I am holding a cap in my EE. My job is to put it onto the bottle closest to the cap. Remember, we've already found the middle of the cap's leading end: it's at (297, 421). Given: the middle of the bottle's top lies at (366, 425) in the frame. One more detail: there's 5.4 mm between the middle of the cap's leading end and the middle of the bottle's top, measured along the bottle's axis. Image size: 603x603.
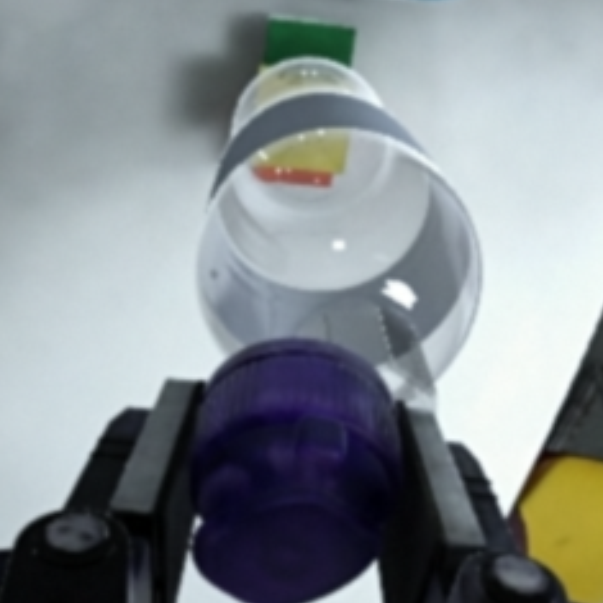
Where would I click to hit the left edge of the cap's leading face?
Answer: (199, 429)
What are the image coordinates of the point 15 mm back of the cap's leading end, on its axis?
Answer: (293, 488)
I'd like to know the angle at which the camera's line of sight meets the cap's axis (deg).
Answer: 40
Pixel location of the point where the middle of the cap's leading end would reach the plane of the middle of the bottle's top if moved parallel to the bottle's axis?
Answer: (296, 400)
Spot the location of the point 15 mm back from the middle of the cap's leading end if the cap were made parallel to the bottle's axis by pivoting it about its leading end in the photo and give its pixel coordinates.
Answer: (300, 489)
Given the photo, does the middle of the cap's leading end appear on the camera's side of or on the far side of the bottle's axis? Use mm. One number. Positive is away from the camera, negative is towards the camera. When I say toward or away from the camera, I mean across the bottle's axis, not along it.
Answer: -7.2
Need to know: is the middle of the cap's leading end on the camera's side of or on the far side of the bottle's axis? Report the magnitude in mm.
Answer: 7.2 mm to the camera's side
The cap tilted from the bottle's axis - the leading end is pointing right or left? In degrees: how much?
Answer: 4° right
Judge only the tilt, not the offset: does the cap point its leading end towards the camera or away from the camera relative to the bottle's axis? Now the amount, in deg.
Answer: 1° away
